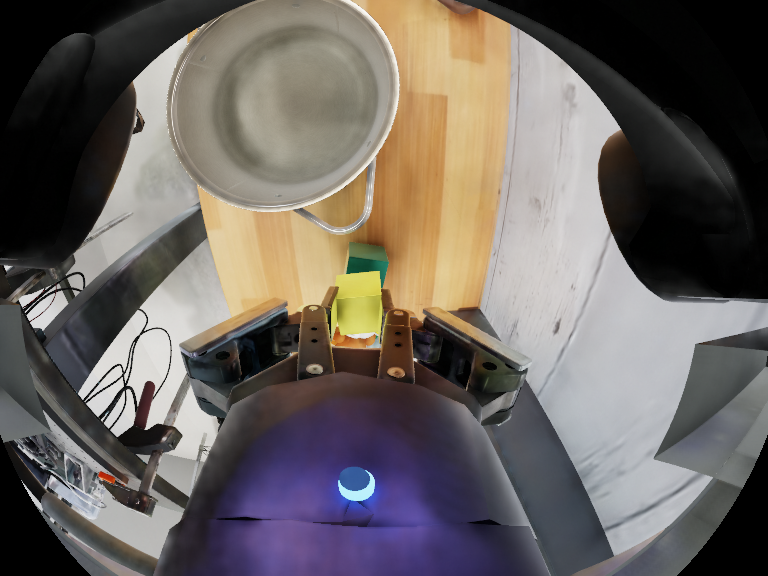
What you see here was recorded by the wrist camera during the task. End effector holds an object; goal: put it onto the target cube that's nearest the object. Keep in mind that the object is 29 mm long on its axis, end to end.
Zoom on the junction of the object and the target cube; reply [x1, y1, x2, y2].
[320, 230, 430, 340]
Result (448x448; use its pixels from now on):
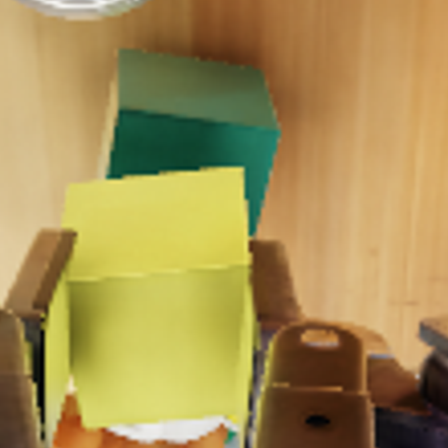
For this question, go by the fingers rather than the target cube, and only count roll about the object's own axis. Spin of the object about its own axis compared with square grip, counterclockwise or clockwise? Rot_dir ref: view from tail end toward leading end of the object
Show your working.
Across its leading end, its midline runs from (81, 254) to (249, 238)
Square in the fingers, that would run from (80, 242) to (249, 250)
So it's rolled about 10° counterclockwise
So: Counterclockwise
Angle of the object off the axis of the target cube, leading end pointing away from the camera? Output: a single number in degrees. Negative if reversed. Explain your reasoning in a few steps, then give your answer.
Leading end at (164, 246)
20 mm back along its center line: (162, 316)
If it were straight, that would be at (169, 313)
The difference has a component of 2.0 px farther from the camera
At about 5.23 px/mm, that's 2.0 / 5.23 = 0.4 mm
Its tail end leans asin(0.4 / 20) = 1° that way, so its leading end points closer to the camera
So: -1
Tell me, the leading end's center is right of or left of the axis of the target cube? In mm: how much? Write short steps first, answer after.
Leading end at (164, 246), target cube at (185, 191)
Gap along the axis ≈ 14.1 mm
Pushed straight on, it lands at (162, 205)
Its miss has a component of 24.8 px left
Scale that way ≈ 5.53 px/mm
Offset = 24.8 / 5.53 = 4.5 mm
So: 4.5 mm left
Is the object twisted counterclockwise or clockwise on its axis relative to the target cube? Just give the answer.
Counterclockwise
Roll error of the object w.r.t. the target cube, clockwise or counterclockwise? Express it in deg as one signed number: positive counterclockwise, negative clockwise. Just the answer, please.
+17
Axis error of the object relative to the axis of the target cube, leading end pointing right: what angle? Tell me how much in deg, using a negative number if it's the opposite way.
+3
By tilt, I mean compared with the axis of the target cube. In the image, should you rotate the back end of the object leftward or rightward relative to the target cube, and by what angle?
Rightward, 3°
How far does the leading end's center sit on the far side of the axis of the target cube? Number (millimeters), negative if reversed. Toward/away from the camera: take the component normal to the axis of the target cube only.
+2.4
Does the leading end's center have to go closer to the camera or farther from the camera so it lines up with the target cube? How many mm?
2.4 mm closer
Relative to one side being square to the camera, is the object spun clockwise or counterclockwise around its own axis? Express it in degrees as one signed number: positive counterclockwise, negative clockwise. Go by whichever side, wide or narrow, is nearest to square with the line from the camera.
+9
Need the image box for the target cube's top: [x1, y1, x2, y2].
[93, 106, 282, 269]
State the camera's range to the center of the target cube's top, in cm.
20.8 cm
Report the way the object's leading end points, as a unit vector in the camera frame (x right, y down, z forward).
[-0.05, -0.54, 0.84]
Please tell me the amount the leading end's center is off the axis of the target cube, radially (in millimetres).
5.1
